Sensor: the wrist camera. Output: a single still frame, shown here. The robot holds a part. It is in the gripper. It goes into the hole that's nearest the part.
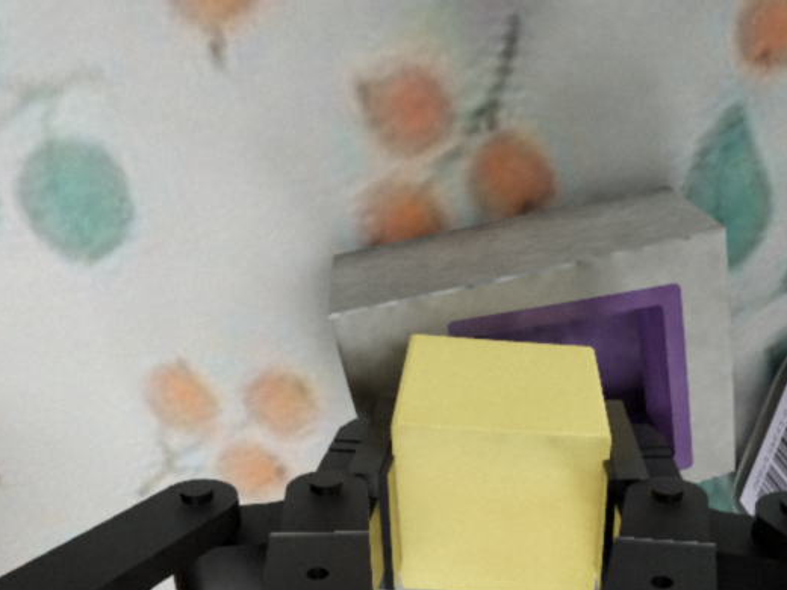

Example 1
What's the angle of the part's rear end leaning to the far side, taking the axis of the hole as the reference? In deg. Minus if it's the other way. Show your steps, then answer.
Leading end at (502, 419)
30 mm back along its center line: (498, 506)
If it were straight, that would be at (531, 507)
The difference has a component of 11.7 px to the near side
At about 4.43 px/mm, that's 11.7 / 4.43 = 2.6 mm
Its rear end leans asin(2.6 / 30) = 5° that way, so its leading end points to the far side
So: -5

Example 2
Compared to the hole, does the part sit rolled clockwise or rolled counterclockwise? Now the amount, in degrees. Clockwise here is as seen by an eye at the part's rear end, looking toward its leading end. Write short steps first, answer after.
Across its leading end, its midline runs from (414, 416) to (590, 419)
Matched to the hole, that would run from (416, 429) to (589, 406)
So it's rolled about 10° clockwise
So: 10° clockwise

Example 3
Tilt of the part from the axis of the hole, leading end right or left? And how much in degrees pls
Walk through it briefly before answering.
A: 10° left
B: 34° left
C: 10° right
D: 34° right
Leading end at (502, 419)
30 mm back along its center line: (498, 506)
If it were straight, that would be at (531, 507)
The difference has a component of 29.2 px left
At about 5.77 px/mm, that's 29.2 / 5.77 = 5.1 mm
Its rear end leans asin(5.1 / 30) = 10° that way, so its leading end points right
So: C

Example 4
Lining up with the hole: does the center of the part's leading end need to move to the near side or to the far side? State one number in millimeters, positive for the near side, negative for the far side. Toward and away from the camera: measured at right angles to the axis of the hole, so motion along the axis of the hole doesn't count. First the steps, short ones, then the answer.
Leading end at (502, 419), hole at (581, 403)
Gap along the axis ≈ 4.2 mm
Pushed straight in, it lands at (498, 408)
Its miss has a component of 26.9 px to the near side
Scale that way ≈ 3.92 px/mm
Offset = 26.9 / 3.92 = 6.9 mm
So: -6.9
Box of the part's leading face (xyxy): [410, 332, 595, 494]
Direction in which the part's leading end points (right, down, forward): [-0.01, -0.29, 0.96]
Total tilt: 11°
